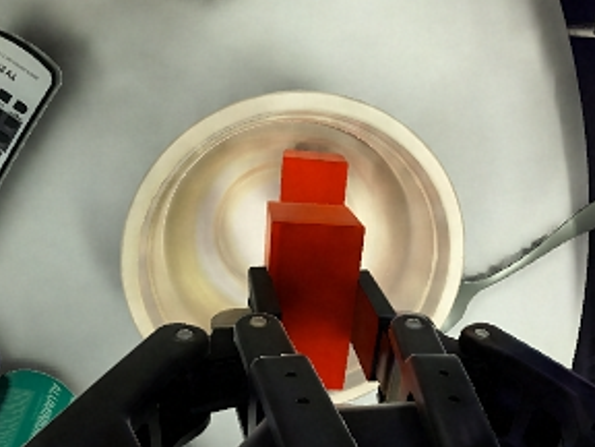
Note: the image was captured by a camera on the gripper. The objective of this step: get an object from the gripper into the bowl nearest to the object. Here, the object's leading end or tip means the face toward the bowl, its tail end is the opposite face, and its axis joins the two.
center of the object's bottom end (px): [301, 280]
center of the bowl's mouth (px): [299, 273]
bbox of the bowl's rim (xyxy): [138, 111, 449, 401]
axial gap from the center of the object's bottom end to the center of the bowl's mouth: 27.7 mm
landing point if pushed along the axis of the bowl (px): [292, 252]
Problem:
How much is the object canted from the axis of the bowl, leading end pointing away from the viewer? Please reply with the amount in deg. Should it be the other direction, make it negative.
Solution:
5
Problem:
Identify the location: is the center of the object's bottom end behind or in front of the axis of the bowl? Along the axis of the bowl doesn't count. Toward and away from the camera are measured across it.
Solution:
in front
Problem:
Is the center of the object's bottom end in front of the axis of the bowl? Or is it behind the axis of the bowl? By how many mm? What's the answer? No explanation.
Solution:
10.4 mm in front
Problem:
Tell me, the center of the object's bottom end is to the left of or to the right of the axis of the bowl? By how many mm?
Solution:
0.0 mm
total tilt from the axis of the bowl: 5°
